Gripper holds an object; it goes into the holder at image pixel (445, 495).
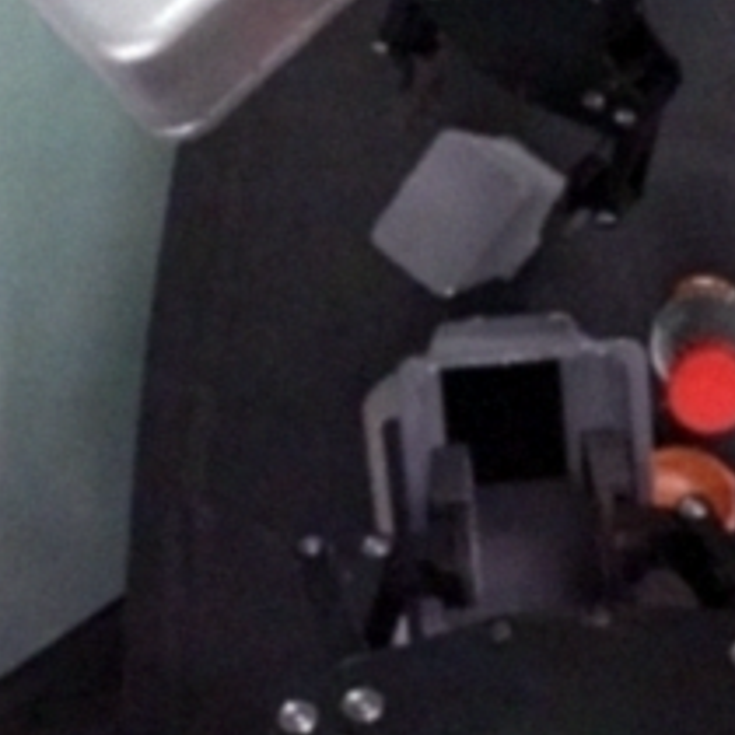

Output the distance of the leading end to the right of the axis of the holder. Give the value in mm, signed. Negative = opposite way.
24.6
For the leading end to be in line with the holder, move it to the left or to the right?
left
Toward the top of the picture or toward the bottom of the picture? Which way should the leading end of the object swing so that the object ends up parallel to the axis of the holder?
up
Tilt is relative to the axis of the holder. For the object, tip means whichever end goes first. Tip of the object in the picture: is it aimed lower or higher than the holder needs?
lower
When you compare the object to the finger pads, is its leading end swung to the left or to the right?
left
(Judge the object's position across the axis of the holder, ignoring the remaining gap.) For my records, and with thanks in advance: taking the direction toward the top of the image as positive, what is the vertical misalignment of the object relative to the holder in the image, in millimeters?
+41.3 mm
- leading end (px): (502, 402)
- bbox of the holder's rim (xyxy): [378, 415, 512, 570]
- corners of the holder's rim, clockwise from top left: (378, 417), (497, 415), (512, 570), (396, 566)
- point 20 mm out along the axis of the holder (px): (429, 514)
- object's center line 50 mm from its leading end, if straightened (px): (465, 444)
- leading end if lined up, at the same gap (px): (435, 507)
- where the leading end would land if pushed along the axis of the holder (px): (509, 393)
